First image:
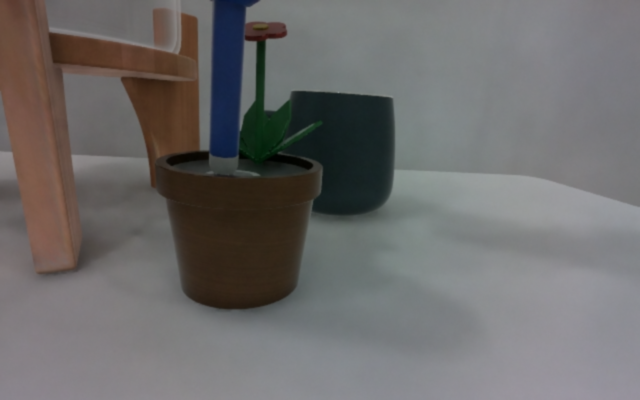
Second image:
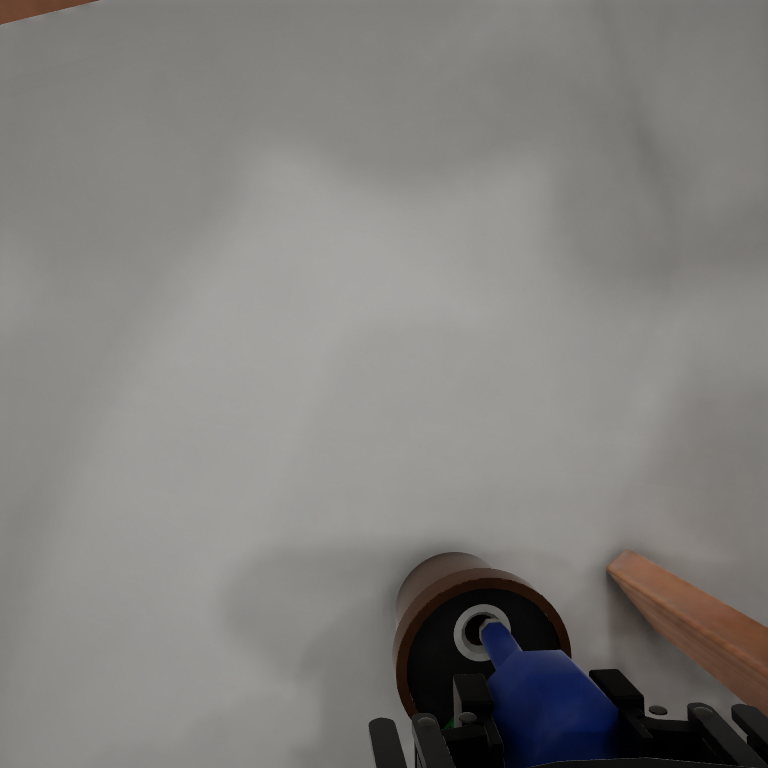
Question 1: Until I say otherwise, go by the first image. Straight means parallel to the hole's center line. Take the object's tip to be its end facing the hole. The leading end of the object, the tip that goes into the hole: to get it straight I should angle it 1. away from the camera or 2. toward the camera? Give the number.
2

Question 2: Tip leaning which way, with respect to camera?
Away from the camera.

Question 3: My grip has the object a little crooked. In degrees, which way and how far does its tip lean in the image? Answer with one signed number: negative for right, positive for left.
2°

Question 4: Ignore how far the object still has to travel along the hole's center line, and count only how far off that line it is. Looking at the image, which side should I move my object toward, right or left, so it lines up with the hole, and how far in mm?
Right, 3.3 mm

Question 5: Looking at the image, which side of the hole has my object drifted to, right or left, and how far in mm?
Left, 3.3 mm
